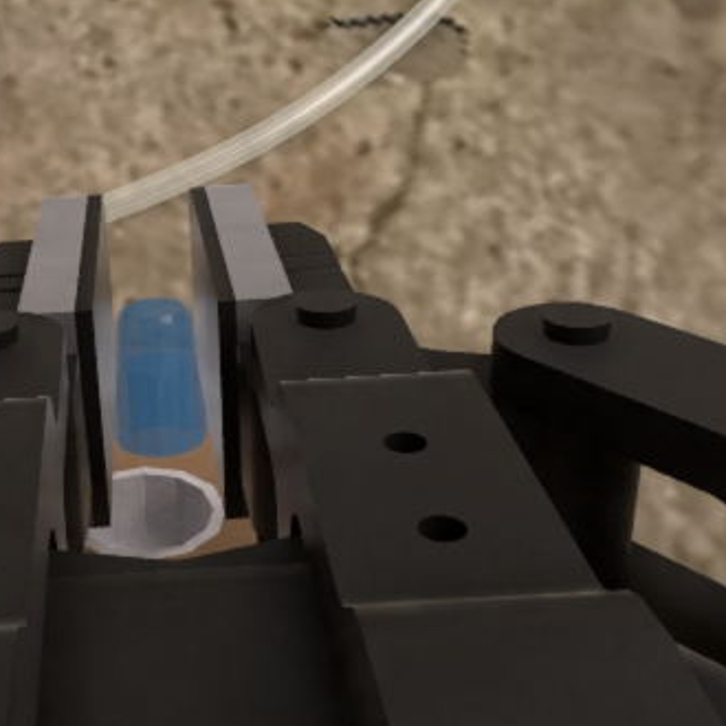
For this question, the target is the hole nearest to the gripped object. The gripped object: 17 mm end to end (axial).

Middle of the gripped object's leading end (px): (160, 439)
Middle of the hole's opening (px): (145, 511)
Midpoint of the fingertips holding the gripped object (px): (152, 295)
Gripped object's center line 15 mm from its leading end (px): (154, 323)
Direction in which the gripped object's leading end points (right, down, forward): [0.07, 0.93, 0.36]
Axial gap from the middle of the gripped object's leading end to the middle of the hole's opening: 12.0 mm
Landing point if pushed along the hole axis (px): (164, 519)
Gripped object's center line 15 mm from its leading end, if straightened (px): (156, 329)
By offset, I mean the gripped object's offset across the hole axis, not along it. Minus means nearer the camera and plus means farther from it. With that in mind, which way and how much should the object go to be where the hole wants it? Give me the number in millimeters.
+1.9 mm
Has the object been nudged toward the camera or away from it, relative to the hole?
Toward it
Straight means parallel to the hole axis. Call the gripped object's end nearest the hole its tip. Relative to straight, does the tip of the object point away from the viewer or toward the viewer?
toward
